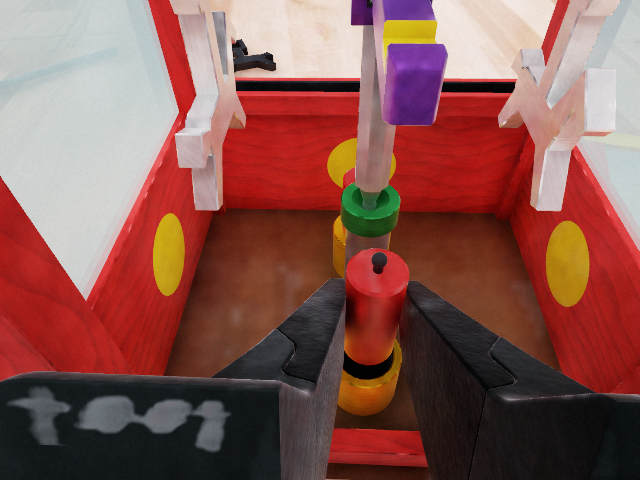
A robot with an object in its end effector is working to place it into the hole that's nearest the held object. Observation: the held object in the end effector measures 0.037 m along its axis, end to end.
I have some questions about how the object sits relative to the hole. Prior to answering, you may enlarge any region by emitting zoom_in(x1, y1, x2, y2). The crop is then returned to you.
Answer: zoom_in(250, 230, 430, 410)
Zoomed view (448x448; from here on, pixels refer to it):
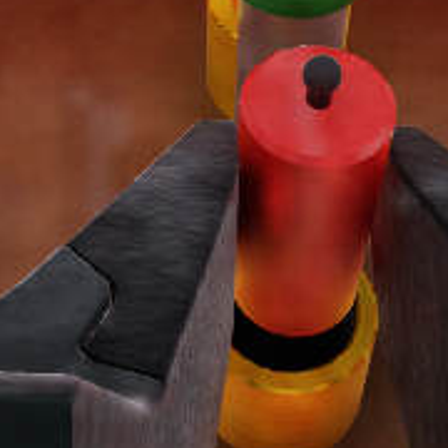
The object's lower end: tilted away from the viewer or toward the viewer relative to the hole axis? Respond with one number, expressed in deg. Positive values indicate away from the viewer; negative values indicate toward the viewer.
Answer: +0.4
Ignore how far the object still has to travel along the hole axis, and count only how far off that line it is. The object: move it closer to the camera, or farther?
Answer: Closer
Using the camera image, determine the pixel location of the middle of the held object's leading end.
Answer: [292, 281]
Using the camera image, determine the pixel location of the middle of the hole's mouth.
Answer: [286, 305]
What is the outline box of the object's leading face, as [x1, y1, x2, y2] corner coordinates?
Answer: [229, 226, 355, 339]
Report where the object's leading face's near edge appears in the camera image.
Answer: [286, 339]
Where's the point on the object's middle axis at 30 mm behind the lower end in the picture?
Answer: [316, 113]
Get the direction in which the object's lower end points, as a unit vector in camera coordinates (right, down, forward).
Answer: [0.01, 0.68, 0.74]
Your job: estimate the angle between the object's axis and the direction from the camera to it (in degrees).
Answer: 30.1 degrees
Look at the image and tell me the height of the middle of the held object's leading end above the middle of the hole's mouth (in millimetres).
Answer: 0.9 mm
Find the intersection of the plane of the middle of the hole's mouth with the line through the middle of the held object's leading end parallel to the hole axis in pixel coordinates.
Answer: [292, 285]
